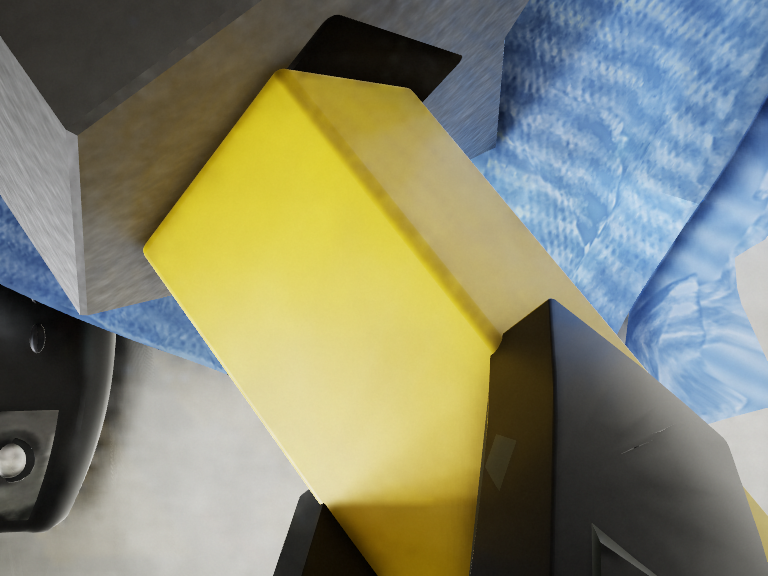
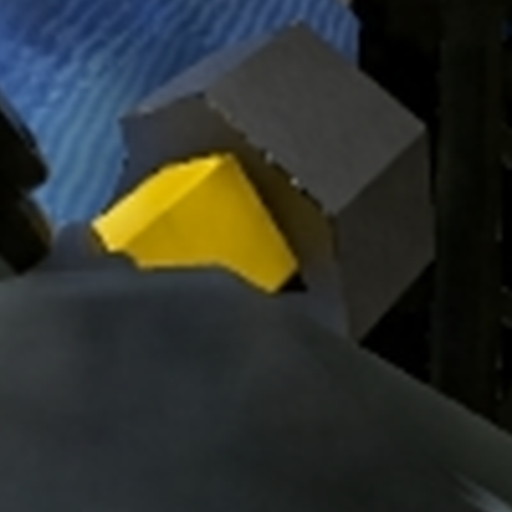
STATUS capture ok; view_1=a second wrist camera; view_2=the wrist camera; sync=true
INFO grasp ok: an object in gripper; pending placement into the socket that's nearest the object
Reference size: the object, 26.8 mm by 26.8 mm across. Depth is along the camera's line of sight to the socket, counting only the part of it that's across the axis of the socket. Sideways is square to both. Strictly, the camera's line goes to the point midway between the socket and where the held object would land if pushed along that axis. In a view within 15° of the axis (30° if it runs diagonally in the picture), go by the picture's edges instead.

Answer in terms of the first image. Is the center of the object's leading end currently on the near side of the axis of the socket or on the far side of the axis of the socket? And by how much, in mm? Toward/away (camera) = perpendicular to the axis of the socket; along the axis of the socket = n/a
3 mm to the near side

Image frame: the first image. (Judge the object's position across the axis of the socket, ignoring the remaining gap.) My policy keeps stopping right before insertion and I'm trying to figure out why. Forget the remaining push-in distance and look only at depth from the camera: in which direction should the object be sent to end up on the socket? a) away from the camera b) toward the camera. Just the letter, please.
a

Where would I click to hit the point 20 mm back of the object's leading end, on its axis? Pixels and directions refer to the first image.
[386, 297]

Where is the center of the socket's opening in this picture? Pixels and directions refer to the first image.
[319, 142]

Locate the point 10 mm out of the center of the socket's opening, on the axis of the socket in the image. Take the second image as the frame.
[193, 256]

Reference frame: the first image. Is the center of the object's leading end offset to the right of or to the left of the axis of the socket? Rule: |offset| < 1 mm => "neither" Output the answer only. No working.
Left

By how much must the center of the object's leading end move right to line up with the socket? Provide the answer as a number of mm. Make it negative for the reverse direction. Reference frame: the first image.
5

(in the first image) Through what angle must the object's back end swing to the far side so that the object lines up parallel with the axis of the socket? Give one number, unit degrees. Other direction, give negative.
0

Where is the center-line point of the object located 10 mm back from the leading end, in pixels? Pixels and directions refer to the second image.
[197, 242]

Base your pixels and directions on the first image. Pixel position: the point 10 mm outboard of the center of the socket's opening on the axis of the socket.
[370, 206]

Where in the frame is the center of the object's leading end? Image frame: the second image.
[229, 214]

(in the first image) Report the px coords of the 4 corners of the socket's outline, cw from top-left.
[331, 12], [465, 56], [313, 219], [149, 242]

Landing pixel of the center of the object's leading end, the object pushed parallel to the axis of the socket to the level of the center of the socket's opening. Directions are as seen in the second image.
[230, 213]

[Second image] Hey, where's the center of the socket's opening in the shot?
[225, 228]

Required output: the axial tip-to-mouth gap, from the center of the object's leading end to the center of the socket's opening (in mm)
0

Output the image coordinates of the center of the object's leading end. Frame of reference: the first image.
[281, 161]

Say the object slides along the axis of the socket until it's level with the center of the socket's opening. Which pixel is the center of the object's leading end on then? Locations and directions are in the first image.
[280, 161]
